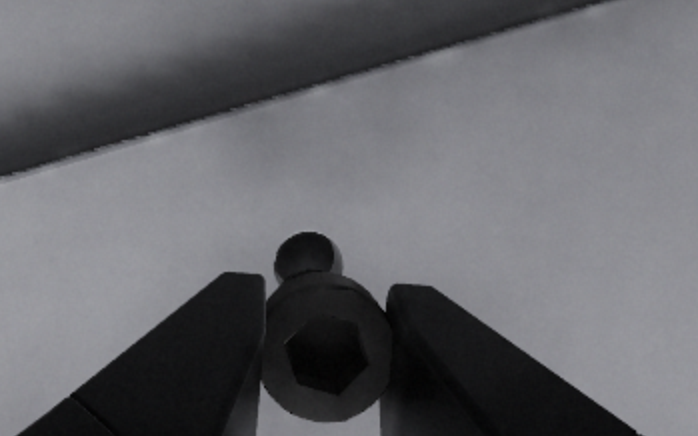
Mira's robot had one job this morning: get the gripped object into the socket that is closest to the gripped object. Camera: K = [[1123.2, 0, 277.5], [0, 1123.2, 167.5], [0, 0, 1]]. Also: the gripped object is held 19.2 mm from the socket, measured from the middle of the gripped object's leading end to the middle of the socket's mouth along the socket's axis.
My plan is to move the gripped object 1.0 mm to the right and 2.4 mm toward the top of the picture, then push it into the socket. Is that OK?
Yes. It's already straight, so go ahead.
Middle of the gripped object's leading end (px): x=309, y=303
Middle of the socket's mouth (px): x=308, y=265
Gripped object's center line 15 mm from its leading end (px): x=317, y=327
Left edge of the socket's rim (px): x=274, y=265
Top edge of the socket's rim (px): x=308, y=231
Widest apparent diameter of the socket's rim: 68 px
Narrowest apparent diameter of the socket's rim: 67 px
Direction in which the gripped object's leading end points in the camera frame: [-0.03, -0.04, 1.00]
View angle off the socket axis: 7°
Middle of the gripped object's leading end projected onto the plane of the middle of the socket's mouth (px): x=301, y=284
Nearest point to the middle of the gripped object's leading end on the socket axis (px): x=318, y=282
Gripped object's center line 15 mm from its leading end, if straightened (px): x=318, y=323
